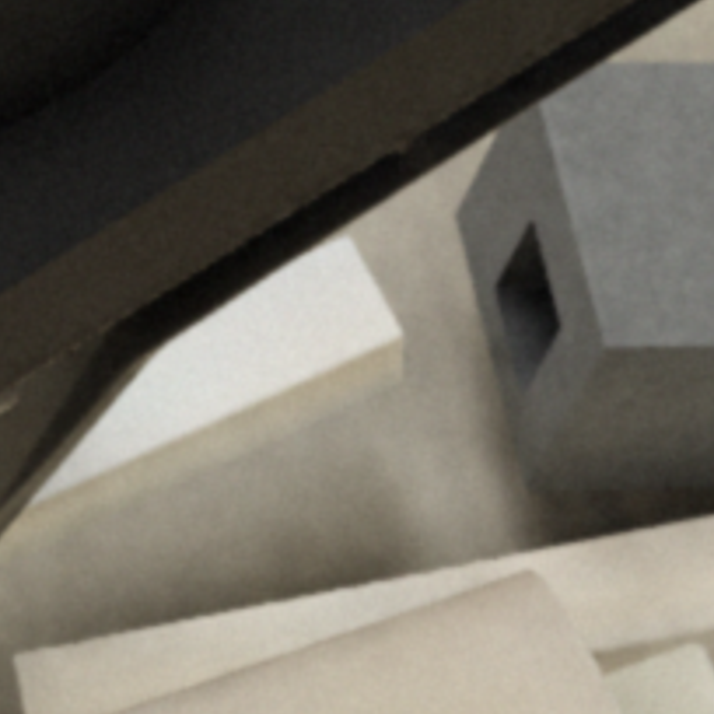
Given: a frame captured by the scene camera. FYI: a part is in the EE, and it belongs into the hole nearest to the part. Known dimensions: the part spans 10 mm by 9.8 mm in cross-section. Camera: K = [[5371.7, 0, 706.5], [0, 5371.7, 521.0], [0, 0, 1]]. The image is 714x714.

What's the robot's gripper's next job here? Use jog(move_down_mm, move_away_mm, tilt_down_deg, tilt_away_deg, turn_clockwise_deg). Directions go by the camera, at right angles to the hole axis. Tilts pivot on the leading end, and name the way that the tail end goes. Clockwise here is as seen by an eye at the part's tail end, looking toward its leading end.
jog(0.2, -5.5, -23, -8, -5)
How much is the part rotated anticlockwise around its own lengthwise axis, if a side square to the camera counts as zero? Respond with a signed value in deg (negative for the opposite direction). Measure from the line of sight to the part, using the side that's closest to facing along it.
21.7
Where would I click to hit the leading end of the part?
[376, 308]
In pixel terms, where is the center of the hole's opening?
[527, 307]
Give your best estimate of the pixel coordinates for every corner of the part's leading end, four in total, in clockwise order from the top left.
[348, 232], [405, 334], [404, 383], [348, 282]
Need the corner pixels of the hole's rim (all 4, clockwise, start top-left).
[532, 216], [561, 327], [522, 398], [494, 288]
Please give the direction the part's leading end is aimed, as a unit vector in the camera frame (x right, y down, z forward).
[0.88, -0.42, 0.22]
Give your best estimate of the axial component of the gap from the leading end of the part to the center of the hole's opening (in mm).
10.9 mm
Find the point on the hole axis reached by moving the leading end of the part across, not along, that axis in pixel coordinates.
[400, 310]
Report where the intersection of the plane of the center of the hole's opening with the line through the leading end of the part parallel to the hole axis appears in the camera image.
[502, 305]
